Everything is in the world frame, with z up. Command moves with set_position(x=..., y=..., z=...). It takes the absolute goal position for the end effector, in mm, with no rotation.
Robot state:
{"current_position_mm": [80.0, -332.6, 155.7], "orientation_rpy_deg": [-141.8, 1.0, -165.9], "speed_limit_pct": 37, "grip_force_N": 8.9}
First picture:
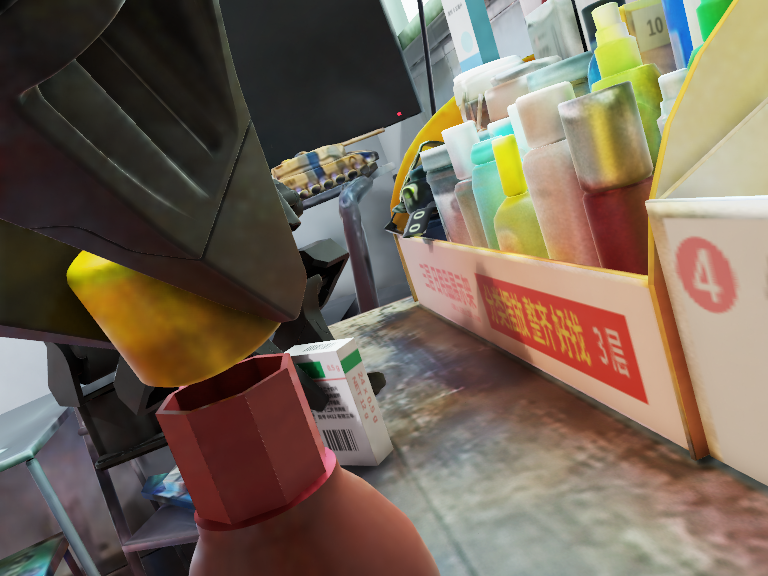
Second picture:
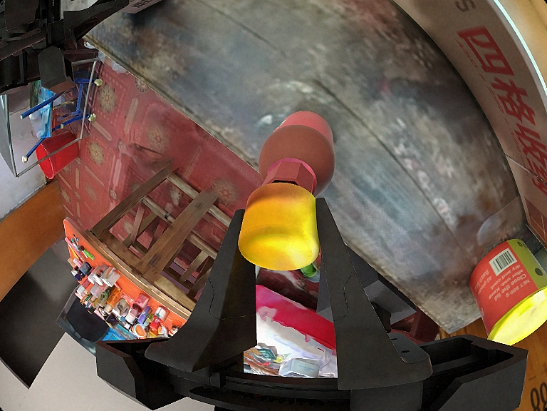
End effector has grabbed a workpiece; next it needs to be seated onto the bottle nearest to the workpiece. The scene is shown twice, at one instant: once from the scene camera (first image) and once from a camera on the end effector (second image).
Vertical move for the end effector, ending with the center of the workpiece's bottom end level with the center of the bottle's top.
set_position(x=80.0, y=-332.6, z=146.7)

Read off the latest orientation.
[-141.8, 1.0, -165.9]
